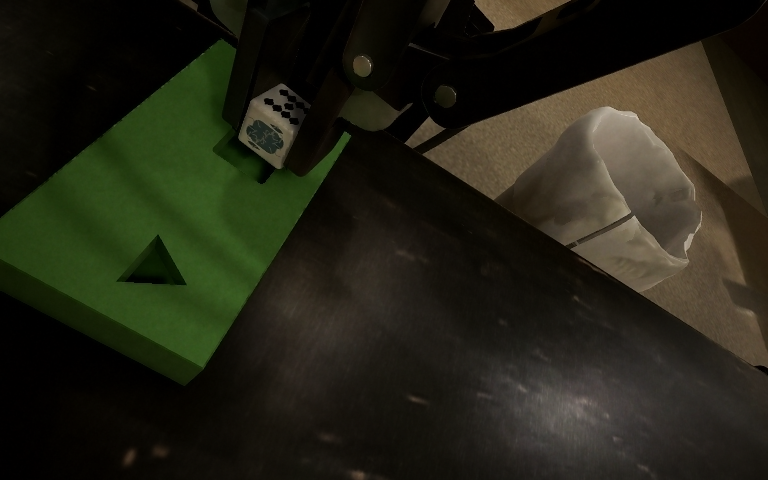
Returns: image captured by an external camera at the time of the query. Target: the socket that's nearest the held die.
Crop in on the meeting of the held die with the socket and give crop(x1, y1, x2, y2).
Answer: crop(200, 70, 360, 230)
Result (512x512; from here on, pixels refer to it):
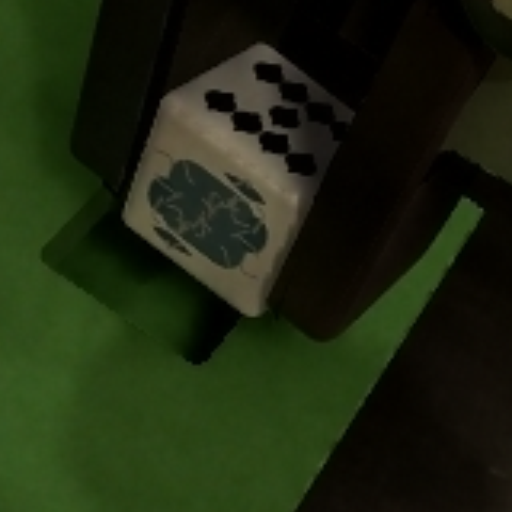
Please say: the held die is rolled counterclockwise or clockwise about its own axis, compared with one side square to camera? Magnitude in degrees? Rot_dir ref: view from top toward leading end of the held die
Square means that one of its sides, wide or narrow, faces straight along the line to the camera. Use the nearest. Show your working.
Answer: Across its leading end, its midline runs from (165, 188) to (297, 289)
Square to the camera, that would run from (152, 203) to (308, 274)
So it's rolled about 20° clockwise
Answer: 20° clockwise
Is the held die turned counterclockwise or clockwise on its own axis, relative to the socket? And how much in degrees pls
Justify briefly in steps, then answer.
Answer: Across its leading end, its midline runs from (165, 188) to (297, 289)
Matched to the socket, that would run from (158, 194) to (303, 283)
So it's rolled about 9° clockwise
Answer: 9° clockwise
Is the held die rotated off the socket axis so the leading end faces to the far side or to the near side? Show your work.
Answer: If it were straight, the held die would be seen about 40° from end-on
It's seen about 48° from end-on
Its top leans 48 - 40 = 8° to the far side, so its leading end points to the near side
Answer: near side
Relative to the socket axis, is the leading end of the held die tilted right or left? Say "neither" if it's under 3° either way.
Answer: right
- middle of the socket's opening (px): (167, 257)
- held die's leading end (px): (231, 239)
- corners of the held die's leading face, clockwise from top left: (114, 222), (212, 157), (339, 254), (252, 328)
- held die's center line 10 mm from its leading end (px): (262, 165)
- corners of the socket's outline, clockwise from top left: (135, 149), (287, 257), (201, 370), (33, 257)
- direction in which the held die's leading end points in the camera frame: [-0.47, 0.54, 0.70]
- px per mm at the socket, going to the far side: 7.8
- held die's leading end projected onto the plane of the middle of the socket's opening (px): (210, 278)
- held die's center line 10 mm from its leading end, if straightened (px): (265, 178)
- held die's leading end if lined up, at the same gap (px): (187, 217)
